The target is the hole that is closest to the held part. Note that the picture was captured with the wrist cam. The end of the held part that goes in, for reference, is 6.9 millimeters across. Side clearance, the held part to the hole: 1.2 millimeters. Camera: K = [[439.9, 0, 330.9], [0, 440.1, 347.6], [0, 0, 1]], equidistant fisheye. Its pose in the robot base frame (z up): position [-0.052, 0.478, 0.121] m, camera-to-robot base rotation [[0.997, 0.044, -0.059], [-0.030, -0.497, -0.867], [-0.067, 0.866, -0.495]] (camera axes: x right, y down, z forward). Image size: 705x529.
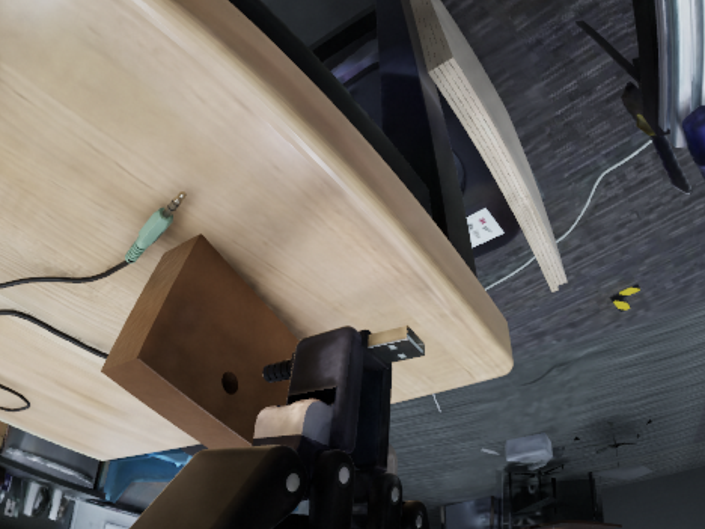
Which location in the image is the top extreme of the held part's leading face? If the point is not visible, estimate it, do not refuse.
(266, 365)

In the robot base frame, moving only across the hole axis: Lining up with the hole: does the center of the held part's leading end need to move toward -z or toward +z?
-z

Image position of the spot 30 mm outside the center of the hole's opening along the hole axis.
(292, 369)

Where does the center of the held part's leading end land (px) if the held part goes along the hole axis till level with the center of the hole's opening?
(224, 383)

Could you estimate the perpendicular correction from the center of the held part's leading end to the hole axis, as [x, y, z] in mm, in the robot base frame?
[1.3, -2.3, -1.5]

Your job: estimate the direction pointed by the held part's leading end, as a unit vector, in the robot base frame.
[-0.84, -0.54, -0.04]

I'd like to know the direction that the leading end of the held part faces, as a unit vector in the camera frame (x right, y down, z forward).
[-0.82, 0.20, 0.54]

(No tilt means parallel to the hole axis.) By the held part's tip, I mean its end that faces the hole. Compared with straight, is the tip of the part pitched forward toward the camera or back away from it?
The tip is pitched back away from the camera.

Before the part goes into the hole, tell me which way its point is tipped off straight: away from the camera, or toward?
Away

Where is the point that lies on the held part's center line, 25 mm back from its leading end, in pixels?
(325, 361)

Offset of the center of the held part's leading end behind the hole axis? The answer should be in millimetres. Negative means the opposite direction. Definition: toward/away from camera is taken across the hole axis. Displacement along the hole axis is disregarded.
-3.0

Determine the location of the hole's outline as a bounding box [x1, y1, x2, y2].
[221, 371, 238, 394]

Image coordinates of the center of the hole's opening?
(230, 383)

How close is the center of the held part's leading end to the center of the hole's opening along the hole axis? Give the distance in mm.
21.5 mm

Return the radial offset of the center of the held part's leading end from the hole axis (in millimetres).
3.0
